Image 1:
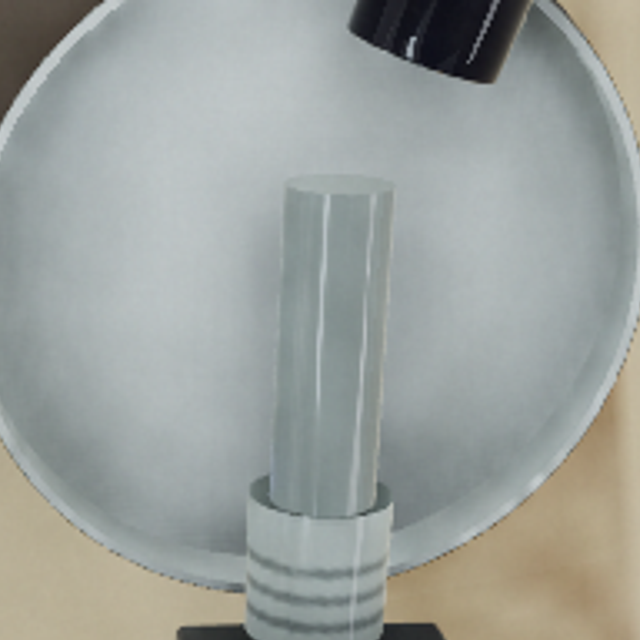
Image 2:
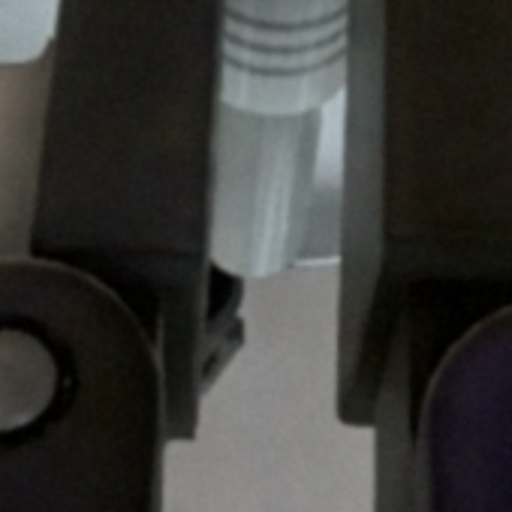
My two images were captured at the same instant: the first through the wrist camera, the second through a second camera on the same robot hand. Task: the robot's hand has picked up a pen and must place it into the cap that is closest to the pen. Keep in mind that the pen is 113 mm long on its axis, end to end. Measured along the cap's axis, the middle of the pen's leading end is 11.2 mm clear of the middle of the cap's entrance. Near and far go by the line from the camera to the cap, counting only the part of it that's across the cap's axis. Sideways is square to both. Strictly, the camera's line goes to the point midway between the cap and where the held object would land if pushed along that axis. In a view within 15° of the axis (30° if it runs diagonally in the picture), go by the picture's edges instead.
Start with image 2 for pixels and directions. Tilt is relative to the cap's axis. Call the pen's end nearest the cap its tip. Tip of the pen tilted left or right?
Right
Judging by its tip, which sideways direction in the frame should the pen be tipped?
Left
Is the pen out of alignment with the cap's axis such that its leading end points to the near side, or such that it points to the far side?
far side
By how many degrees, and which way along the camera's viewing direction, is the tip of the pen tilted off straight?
12° away from the camera
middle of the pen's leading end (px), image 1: [339, 184]
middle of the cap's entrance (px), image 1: [419, 56]
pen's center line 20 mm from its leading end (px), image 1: [326, 420]
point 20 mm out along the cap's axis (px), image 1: [325, 286]
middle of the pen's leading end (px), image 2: [251, 230]
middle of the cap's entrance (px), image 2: [179, 273]
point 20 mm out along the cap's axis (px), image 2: [261, 150]
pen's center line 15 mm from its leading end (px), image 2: [261, 134]
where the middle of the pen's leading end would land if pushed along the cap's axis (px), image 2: [206, 295]
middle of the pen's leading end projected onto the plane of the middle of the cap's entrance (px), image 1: [393, 50]
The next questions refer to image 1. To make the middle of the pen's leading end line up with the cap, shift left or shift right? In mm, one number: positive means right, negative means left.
2.1
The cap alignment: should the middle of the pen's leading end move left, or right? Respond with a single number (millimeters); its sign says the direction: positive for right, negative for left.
2.1
